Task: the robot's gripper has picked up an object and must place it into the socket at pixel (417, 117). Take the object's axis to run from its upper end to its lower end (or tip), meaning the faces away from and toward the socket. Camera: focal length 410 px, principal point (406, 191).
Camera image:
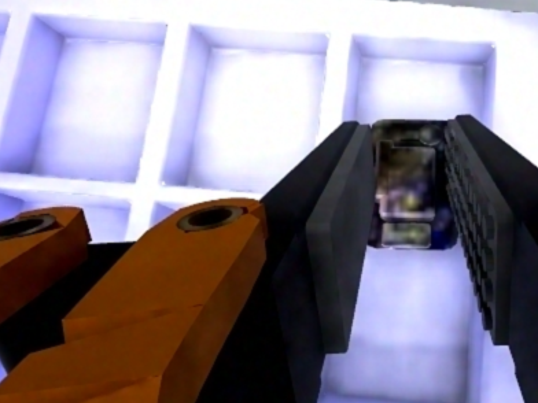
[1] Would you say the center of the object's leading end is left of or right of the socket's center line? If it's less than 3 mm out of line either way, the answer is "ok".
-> ok
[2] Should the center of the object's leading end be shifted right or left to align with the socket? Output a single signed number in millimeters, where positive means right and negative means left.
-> 2
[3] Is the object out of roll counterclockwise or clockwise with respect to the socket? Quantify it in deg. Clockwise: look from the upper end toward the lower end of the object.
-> 3° counterclockwise
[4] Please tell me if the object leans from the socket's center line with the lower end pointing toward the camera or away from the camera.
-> Toward
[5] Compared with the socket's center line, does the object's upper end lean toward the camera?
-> No
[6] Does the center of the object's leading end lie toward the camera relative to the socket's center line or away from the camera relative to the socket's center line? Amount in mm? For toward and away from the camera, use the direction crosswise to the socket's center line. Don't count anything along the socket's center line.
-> 22 mm toward
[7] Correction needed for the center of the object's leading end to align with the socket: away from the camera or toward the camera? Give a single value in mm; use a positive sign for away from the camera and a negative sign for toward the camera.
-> 22
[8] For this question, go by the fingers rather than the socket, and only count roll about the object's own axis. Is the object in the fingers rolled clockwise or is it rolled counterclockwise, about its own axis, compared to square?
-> Clockwise
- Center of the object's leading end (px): (412, 182)
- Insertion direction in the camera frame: [0.02, 0.18, 0.98]
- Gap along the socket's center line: 5 mm
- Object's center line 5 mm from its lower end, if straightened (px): (411, 178)
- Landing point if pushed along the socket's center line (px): (412, 185)
